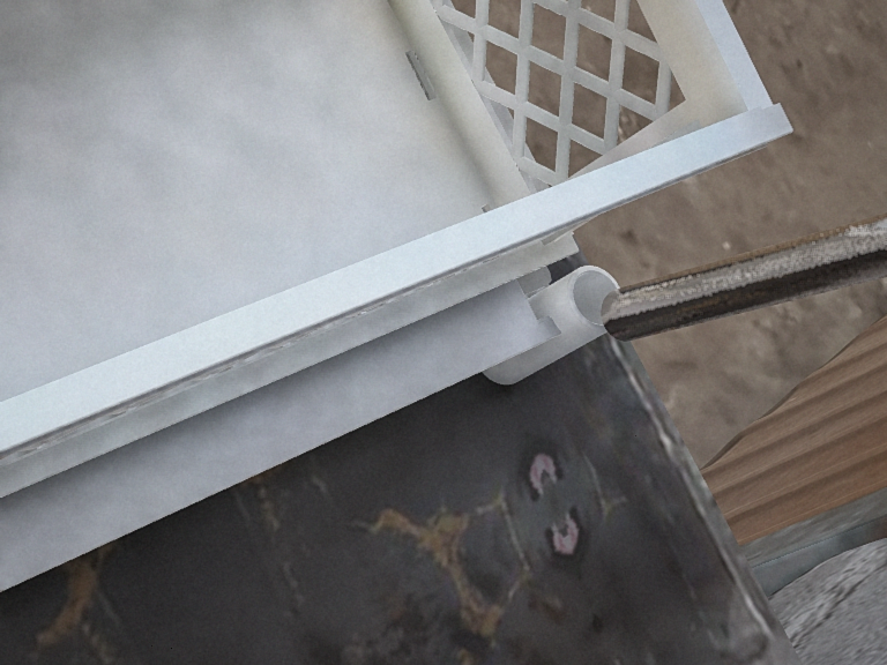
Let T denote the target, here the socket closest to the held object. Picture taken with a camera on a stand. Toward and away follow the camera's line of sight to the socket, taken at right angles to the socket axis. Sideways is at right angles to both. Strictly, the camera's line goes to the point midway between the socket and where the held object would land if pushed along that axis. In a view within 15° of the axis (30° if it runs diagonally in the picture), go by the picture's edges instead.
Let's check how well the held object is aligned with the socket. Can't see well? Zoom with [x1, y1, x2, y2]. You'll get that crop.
[490, 200, 710, 420]
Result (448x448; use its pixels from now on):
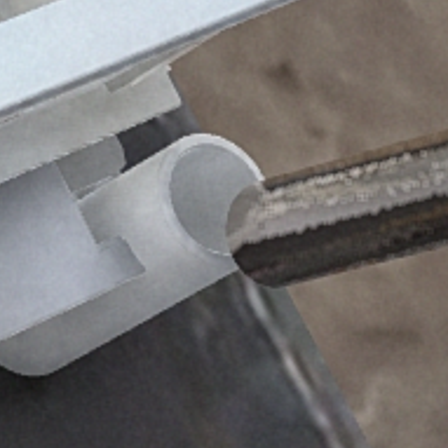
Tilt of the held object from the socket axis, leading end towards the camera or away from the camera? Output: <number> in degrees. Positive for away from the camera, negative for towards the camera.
7.9
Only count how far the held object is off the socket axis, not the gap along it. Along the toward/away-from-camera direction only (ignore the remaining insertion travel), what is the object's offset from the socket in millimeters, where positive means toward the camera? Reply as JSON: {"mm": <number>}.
{"mm": -2.7}
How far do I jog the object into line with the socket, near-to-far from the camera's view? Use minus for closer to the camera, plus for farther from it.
-2.7 mm
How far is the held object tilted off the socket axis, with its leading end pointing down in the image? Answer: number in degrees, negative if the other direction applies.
-7.9
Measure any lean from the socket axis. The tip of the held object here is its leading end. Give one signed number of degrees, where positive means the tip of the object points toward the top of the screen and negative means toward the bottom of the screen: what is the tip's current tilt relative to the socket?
7.9
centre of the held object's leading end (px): (271, 233)
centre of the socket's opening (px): (217, 198)
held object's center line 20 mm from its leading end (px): (349, 213)
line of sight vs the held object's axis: 34.2°
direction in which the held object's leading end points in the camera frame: [-0.48, 0.14, 0.86]
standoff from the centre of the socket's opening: 3.4 mm
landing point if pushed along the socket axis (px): (258, 241)
